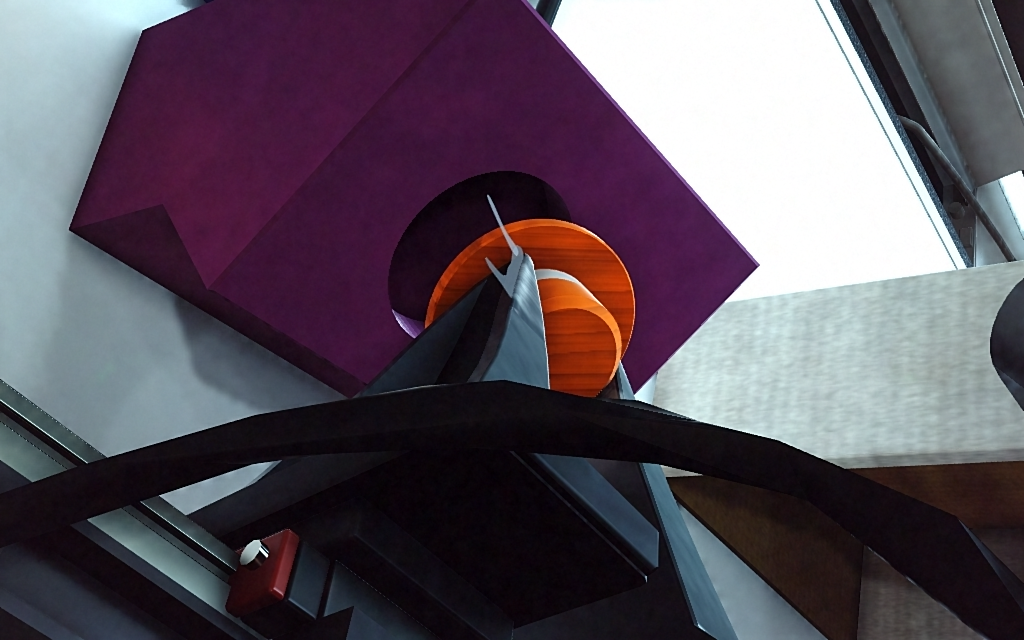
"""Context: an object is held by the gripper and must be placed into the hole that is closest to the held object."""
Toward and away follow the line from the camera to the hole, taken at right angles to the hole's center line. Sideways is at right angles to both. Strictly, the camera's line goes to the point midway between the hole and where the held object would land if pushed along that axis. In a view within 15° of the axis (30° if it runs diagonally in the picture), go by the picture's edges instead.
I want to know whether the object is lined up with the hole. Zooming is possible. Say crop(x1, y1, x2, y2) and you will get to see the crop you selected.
crop(240, 150, 610, 520)
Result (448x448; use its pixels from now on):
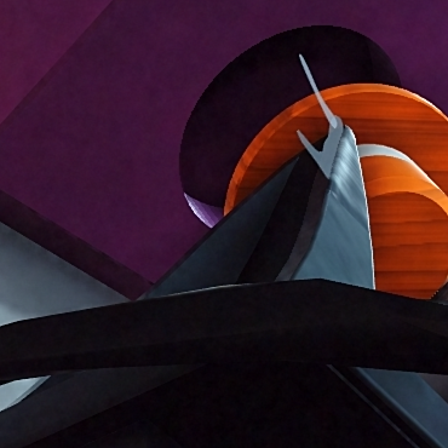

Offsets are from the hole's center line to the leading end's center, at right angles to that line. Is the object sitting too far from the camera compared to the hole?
No

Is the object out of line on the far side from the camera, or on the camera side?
On the camera side, 0.8 mm.

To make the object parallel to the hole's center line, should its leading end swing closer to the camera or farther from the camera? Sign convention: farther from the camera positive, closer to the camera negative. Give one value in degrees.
-14

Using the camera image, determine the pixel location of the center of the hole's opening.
x=294, y=138

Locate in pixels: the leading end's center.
x=350, y=206

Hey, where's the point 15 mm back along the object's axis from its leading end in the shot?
x=388, y=253

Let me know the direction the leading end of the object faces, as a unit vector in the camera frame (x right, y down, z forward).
[-0.31, -0.40, 0.86]

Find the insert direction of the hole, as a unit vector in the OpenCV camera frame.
[-0.46, -0.53, 0.71]

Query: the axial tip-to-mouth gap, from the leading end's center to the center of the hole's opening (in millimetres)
19.1 mm

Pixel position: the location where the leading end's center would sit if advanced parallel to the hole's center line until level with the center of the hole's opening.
x=289, y=137
